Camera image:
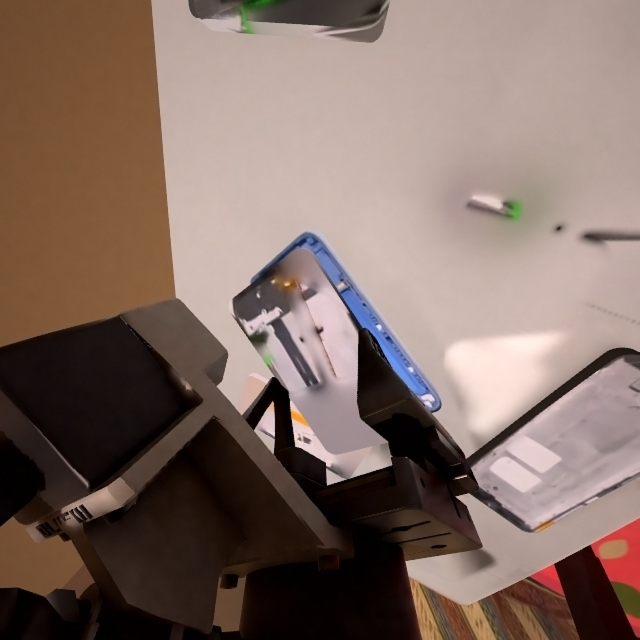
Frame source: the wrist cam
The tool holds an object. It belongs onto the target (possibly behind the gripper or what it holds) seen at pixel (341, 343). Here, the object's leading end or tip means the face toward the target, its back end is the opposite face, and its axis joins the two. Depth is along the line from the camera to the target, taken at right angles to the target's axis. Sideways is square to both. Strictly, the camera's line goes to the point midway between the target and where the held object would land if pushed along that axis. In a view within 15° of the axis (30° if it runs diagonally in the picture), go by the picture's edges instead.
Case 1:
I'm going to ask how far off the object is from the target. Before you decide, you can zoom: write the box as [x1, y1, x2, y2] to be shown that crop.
[260, 170, 590, 500]
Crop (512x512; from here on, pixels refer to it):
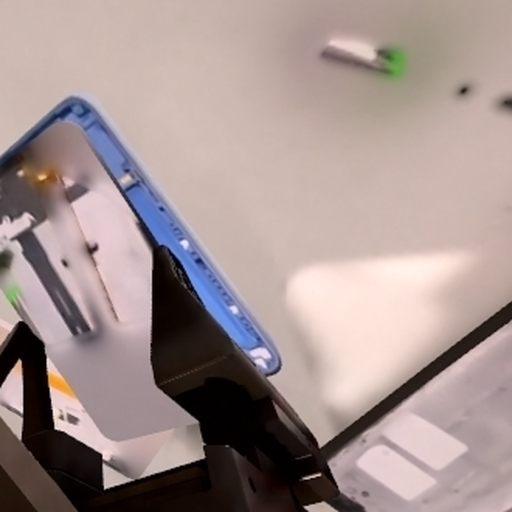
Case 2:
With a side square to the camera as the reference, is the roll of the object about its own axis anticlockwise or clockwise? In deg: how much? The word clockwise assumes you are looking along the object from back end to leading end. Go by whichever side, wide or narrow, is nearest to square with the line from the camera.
clockwise, 34°
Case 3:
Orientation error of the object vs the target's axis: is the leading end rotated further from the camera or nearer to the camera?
further
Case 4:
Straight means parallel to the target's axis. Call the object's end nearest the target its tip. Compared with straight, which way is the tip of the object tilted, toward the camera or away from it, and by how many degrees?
Away from the camera, 10°
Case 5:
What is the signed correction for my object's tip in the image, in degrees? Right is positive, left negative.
4°
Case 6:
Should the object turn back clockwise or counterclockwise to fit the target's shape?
counterclockwise
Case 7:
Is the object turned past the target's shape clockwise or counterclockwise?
clockwise
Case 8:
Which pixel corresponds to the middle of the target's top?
[127, 269]
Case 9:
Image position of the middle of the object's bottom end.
[99, 299]
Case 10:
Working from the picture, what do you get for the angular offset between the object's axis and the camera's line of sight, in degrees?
31°
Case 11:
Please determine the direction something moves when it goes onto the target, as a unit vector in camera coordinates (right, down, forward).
[0.35, -0.41, 0.84]
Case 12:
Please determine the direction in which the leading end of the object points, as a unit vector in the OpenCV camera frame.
[0.22, -0.31, 0.92]
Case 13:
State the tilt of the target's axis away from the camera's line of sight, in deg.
34°
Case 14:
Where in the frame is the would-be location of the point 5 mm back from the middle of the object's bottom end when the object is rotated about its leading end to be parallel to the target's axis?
[95, 306]
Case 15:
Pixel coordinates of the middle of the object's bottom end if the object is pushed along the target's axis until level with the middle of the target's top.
[121, 263]
